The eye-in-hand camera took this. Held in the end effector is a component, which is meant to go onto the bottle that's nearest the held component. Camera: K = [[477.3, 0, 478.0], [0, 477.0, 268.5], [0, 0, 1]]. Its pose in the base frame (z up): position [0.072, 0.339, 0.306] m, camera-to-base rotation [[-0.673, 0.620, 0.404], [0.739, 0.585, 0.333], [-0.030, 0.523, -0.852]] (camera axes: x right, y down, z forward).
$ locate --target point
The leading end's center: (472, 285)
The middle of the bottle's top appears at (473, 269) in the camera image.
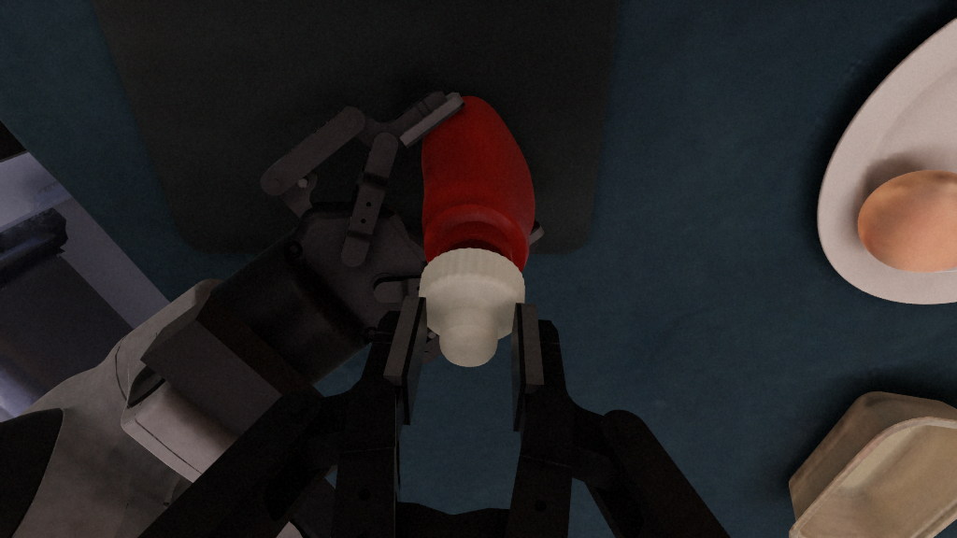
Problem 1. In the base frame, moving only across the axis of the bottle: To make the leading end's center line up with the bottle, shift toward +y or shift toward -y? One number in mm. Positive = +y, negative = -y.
-1

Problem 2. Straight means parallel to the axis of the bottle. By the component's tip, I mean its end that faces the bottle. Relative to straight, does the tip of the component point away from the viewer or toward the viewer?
toward

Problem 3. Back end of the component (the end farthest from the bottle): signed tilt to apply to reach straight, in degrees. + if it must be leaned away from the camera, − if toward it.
-14°

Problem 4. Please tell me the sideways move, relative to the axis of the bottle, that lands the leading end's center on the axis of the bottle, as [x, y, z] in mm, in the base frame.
[-1.6, -1.3, 0.0]

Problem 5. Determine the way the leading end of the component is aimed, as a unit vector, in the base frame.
[-0.18, -0.15, -0.97]

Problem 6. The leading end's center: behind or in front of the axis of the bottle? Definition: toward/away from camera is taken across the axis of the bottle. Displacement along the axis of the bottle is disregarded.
Behind
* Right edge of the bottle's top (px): (513, 272)
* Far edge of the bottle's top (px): (471, 301)
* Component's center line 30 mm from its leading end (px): (467, 352)
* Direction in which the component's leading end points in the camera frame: [0.04, -0.71, 0.70]
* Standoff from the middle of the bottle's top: 8 mm
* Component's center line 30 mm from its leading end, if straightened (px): (468, 337)
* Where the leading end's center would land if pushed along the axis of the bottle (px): (473, 274)
